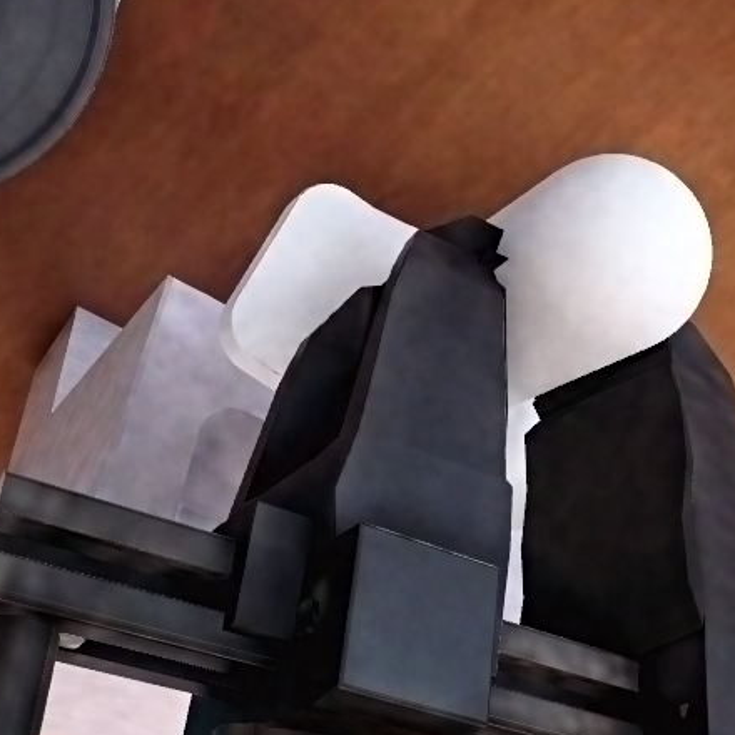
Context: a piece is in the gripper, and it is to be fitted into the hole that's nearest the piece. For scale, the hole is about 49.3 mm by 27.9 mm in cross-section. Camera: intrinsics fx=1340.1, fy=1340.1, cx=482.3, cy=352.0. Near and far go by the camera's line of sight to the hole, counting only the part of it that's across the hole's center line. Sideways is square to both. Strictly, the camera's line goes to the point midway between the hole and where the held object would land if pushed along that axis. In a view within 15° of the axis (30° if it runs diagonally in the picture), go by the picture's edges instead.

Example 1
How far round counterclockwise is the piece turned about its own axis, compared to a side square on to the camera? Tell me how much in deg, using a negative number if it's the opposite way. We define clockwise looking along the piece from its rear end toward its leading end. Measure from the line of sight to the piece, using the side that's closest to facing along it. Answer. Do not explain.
31
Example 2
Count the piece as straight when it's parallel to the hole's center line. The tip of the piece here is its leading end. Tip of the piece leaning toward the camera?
No
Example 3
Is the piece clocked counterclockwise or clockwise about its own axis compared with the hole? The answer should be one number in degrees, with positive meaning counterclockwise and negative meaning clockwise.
-9
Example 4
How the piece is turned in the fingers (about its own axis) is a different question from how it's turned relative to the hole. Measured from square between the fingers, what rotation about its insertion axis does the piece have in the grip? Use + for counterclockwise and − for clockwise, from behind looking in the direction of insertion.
-14°
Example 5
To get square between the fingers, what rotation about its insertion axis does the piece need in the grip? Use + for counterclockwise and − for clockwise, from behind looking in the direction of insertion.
14°
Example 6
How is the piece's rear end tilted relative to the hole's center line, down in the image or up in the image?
Down
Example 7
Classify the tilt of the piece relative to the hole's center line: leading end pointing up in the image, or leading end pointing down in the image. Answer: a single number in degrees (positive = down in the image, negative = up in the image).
-7
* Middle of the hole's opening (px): [345, 547]
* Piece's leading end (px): [409, 366]
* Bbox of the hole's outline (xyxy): [161, 393, 494, 700]
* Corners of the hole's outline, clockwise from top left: [209, 393], [494, 532], [479, 700], [161, 566]
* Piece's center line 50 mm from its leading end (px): [634, 249]
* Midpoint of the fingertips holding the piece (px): [538, 292]
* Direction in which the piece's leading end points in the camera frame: [-0.47, 0.23, 0.85]
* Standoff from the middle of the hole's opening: 28.8 mm
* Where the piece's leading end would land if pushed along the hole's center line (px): [293, 467]
